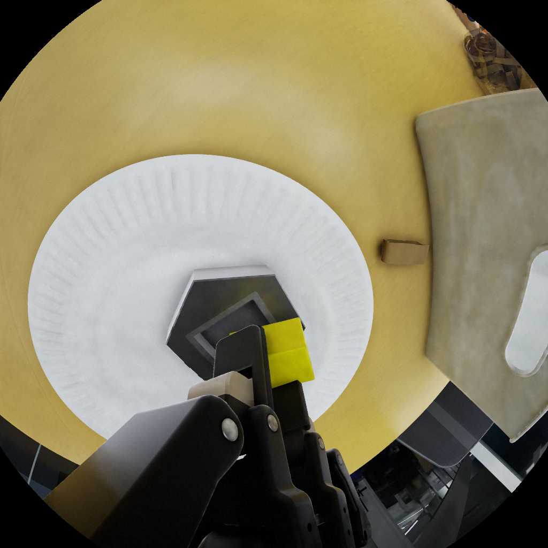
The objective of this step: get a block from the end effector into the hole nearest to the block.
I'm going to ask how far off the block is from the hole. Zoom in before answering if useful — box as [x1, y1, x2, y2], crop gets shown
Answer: [150, 220, 400, 470]
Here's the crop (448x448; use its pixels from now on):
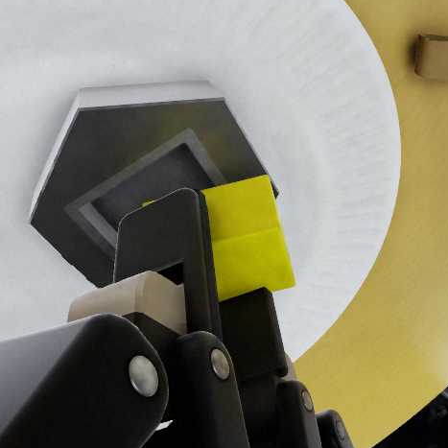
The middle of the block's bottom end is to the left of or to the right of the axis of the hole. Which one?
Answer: Right
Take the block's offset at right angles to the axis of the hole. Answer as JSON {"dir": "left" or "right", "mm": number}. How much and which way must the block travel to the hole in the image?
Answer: {"dir": "left", "mm": 14}
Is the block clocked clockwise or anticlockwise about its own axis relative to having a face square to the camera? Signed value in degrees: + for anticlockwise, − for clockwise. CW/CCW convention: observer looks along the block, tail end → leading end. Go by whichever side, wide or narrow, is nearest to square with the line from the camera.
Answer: 13
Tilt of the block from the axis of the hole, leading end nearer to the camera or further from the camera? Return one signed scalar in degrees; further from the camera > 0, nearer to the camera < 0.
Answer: -9
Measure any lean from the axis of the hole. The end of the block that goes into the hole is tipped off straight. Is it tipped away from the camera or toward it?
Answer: toward
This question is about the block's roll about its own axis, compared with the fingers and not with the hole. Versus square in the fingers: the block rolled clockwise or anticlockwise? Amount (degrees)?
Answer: Clockwise, 15°
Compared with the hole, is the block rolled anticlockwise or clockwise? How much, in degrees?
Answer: Clockwise, 11°
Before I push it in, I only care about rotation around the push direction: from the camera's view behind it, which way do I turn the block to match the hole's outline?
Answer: Counterclockwise
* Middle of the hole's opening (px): (158, 212)
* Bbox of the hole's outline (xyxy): [77, 141, 233, 270]
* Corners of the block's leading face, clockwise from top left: (141, 201), (267, 172), (285, 236), (177, 259)
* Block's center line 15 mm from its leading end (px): (221, 268)
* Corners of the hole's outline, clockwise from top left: (77, 209), (184, 141), (233, 212), (137, 270)
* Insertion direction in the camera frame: [-0.29, -0.31, 0.91]
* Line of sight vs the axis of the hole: 35°
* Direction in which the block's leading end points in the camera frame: [-0.06, -0.52, 0.85]
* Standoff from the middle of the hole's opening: 11 mm
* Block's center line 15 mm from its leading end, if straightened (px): (236, 257)
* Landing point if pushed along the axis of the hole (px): (207, 200)
